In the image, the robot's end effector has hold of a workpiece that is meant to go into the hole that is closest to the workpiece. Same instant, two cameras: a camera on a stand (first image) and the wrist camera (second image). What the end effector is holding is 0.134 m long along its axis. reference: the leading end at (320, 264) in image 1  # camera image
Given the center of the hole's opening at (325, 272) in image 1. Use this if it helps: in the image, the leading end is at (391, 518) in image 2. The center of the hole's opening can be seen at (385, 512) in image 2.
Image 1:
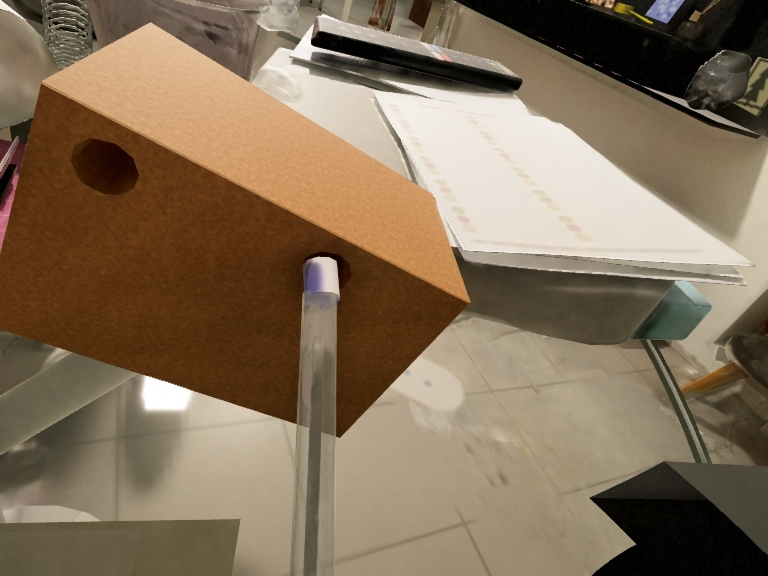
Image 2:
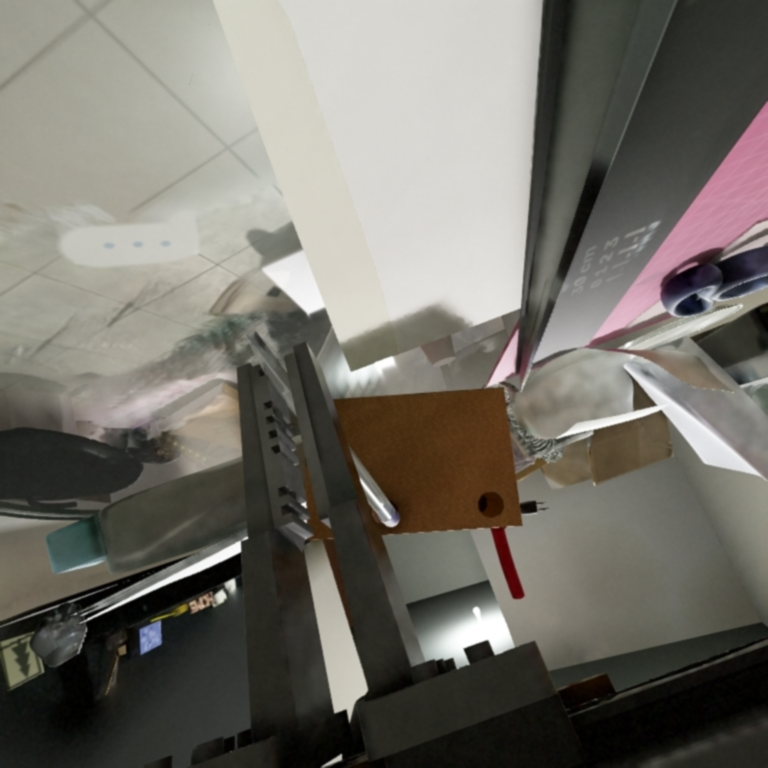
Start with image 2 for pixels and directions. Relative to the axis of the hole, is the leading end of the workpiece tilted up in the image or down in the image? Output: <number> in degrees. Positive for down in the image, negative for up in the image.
20.2
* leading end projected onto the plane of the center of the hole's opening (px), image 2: (391, 518)
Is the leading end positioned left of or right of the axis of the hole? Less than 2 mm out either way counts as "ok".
right
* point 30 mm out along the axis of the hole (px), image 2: (382, 515)
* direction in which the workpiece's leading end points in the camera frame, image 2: [0.26, 0.55, 0.79]
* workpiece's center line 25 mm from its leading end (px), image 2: (377, 500)
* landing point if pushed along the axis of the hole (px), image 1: (320, 257)
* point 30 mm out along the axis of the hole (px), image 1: (322, 363)
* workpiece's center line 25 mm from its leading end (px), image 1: (317, 368)
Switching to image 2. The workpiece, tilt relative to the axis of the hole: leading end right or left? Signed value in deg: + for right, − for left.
13.2
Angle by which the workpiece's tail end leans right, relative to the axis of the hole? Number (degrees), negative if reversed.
-13.2
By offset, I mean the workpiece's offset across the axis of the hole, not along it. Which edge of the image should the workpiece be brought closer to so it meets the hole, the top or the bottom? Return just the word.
top
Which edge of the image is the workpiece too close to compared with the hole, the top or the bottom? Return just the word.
bottom
